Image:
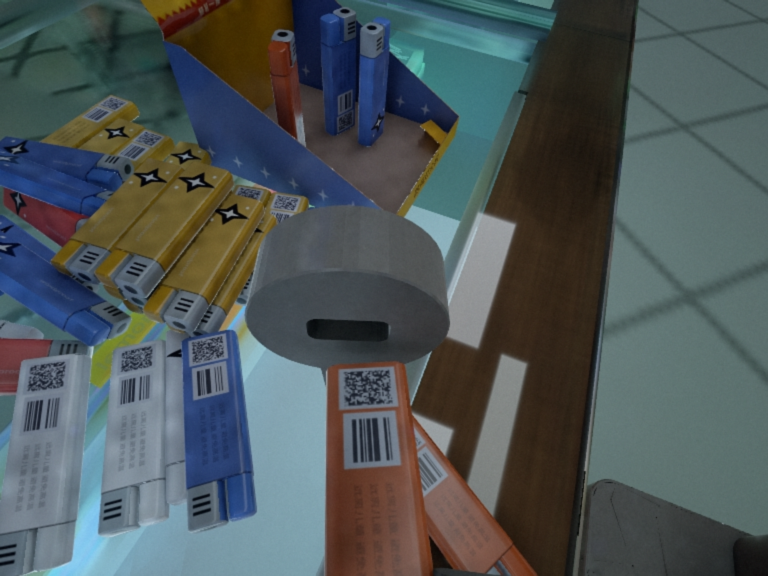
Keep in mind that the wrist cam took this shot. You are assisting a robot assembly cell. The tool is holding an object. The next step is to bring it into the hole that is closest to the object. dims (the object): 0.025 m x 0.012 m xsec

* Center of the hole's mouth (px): [348, 330]
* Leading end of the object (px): [366, 372]
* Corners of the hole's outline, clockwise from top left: [305, 318], [391, 321], [388, 342], [308, 339]
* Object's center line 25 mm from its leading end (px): [371, 449]
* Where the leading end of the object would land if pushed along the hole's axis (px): [366, 343]
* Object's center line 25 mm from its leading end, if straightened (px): [363, 453]

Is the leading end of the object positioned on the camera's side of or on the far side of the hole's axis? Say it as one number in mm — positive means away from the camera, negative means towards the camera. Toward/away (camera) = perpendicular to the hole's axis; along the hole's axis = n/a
+8

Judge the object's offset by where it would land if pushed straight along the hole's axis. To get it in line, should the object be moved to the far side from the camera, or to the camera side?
To the camera side, 8 mm.

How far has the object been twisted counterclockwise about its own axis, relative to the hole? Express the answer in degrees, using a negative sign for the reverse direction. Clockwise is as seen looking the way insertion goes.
+2

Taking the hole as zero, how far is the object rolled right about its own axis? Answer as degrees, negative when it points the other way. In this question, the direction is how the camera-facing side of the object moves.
-2

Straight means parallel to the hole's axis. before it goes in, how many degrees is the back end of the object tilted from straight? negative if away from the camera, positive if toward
+8°
